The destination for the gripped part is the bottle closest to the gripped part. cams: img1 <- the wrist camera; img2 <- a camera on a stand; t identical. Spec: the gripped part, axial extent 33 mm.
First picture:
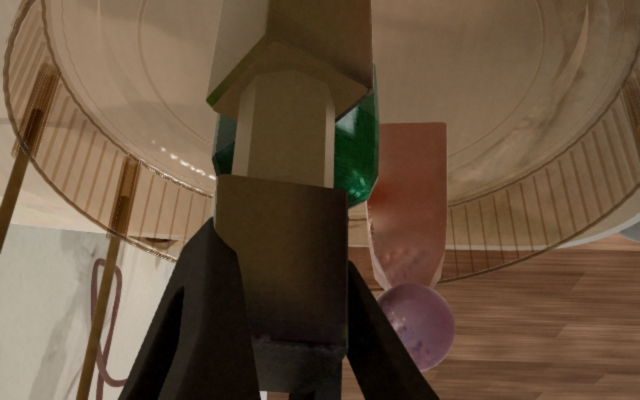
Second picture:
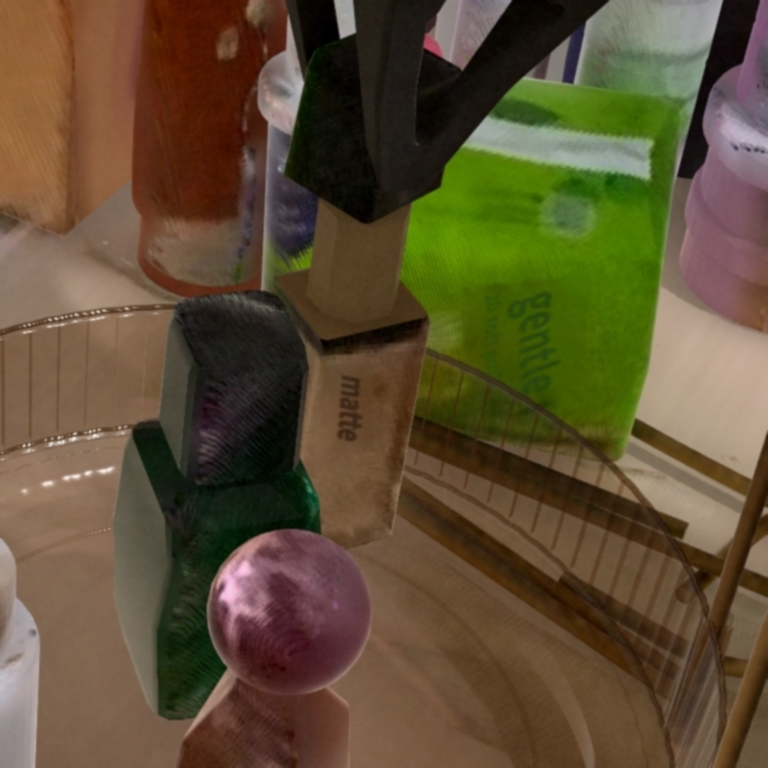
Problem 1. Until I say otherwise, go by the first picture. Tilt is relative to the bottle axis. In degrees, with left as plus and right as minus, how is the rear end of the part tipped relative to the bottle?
-2°
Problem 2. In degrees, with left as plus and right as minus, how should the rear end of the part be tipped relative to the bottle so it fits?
+2°
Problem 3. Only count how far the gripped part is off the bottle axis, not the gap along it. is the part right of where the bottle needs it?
no
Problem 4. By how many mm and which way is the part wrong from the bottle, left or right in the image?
1.8 mm left
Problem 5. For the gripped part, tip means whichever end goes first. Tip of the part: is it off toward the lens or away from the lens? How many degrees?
Away from the lens, 4°
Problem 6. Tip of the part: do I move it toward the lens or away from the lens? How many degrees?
Toward the lens, 4°
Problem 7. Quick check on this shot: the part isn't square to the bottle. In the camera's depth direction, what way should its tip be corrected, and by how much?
Toward the camera, 4°
